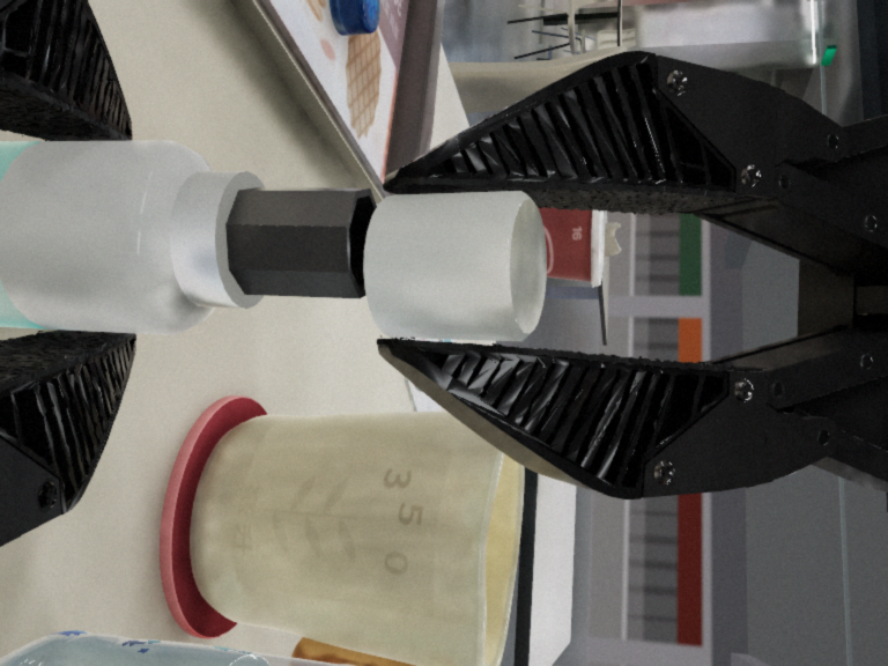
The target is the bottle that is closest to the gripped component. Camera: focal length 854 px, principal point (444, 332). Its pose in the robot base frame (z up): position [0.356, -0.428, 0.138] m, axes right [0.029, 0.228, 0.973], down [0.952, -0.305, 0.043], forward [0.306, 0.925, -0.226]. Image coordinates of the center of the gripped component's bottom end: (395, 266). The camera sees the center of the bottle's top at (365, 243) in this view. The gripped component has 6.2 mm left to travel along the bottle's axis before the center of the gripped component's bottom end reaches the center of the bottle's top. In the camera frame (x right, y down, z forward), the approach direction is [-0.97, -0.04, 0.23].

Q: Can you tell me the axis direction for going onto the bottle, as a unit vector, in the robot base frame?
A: [0.00, 0.00, -1.00]

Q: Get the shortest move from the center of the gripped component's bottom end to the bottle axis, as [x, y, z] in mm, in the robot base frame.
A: [-4.2, 1.1, 0.0]

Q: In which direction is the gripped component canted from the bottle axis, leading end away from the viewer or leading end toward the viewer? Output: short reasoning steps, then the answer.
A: If it were straight, the gripped component would be seen about 74° from end-on
It's seen about 65° from end-on
Its rear end leans 74 - 65 = 9° toward the viewer, so its leading end points away from the viewer
So: away

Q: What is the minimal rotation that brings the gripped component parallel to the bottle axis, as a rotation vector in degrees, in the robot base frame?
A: [-8, 3, 0]

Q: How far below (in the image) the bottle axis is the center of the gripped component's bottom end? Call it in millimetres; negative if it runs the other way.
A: 4.4

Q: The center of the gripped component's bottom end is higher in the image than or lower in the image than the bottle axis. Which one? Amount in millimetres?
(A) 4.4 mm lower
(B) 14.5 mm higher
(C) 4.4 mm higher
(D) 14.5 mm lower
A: A

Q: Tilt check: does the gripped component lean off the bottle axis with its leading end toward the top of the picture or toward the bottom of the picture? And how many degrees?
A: down, 1°
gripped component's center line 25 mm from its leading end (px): (522, 266)
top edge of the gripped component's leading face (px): (395, 195)
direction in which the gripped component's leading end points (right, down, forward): [-0.93, -0.03, 0.37]
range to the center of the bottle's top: 16.6 cm
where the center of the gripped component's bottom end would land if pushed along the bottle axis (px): (364, 266)
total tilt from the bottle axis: 8°
